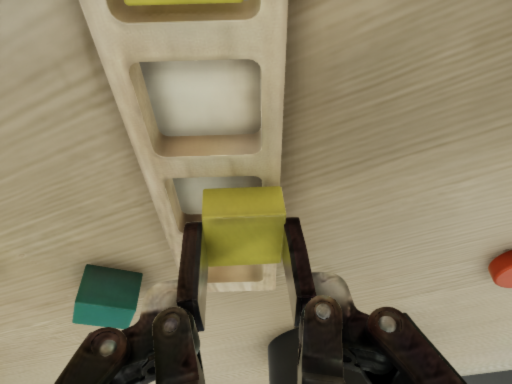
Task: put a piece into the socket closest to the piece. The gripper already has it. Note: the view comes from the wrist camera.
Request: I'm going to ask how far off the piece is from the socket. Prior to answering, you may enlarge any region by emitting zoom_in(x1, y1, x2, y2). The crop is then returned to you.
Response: zoom_in(100, 70, 350, 320)
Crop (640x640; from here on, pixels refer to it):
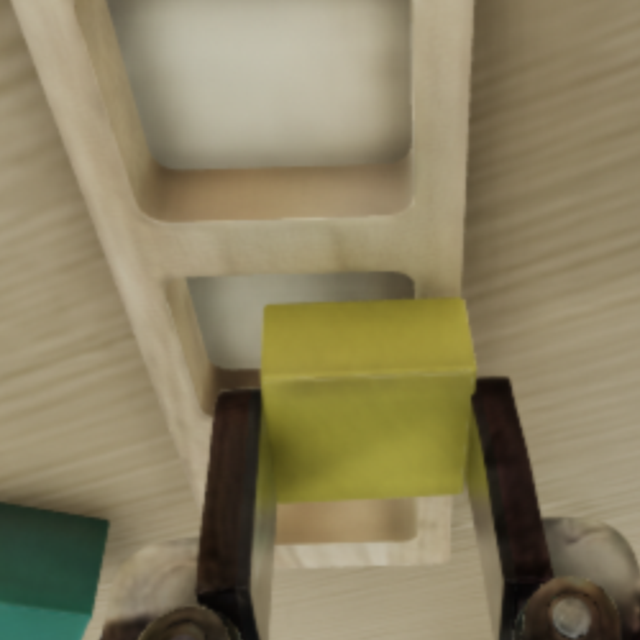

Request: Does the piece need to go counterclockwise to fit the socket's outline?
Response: Yes

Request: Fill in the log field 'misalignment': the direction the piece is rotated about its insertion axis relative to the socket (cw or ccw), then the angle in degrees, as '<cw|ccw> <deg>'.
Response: cw 2

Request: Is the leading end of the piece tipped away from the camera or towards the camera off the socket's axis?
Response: away

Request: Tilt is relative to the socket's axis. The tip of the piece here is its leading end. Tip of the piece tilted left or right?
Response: Left

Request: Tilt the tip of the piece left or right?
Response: Right

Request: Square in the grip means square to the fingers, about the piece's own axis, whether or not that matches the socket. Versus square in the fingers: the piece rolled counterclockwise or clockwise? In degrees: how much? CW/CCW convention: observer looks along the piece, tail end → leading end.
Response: clockwise, 3 deg

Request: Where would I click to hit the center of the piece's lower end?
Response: (364, 365)

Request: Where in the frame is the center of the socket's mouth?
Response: (300, 352)

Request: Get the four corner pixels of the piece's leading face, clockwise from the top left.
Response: (262, 301), (464, 293), (453, 421), (275, 429)

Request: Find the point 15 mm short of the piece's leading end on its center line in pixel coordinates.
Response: (369, 434)

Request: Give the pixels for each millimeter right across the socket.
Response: 5.9

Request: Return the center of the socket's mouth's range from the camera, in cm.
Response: 16.6 cm

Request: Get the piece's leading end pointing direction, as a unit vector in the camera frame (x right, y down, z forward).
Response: [-0.08, -0.68, 0.73]

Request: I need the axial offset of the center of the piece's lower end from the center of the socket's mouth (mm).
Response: 2.8 mm

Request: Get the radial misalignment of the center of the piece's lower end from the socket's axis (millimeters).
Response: 10.9 mm
